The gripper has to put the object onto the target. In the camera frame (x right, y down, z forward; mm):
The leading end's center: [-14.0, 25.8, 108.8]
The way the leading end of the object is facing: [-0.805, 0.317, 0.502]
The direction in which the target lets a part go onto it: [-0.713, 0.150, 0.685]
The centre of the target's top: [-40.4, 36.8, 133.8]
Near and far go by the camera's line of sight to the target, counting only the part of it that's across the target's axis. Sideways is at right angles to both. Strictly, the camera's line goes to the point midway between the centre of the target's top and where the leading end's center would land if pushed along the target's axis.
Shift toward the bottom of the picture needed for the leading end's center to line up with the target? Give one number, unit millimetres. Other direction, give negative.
5.4
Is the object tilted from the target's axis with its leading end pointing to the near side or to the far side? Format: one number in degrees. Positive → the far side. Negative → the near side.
-9
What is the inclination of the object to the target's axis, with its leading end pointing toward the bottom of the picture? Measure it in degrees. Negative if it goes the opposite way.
12
